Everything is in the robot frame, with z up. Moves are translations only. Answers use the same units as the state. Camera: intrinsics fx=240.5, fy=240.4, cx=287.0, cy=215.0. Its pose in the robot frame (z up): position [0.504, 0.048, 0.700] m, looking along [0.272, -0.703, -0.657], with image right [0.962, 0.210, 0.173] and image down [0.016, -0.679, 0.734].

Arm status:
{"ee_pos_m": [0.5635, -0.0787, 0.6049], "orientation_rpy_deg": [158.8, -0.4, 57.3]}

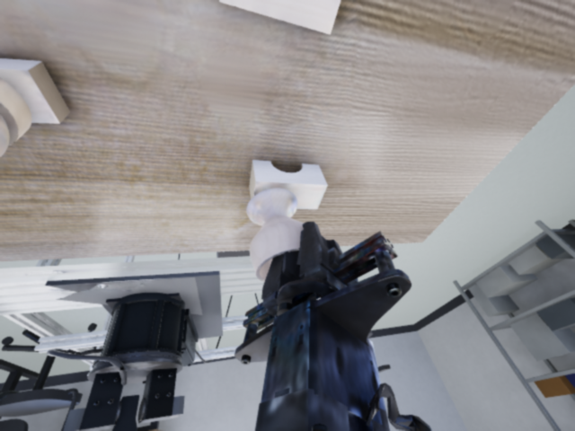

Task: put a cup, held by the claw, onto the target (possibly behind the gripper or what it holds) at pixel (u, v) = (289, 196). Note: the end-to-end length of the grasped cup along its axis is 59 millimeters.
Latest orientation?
[158.8, -0.4, 57.3]
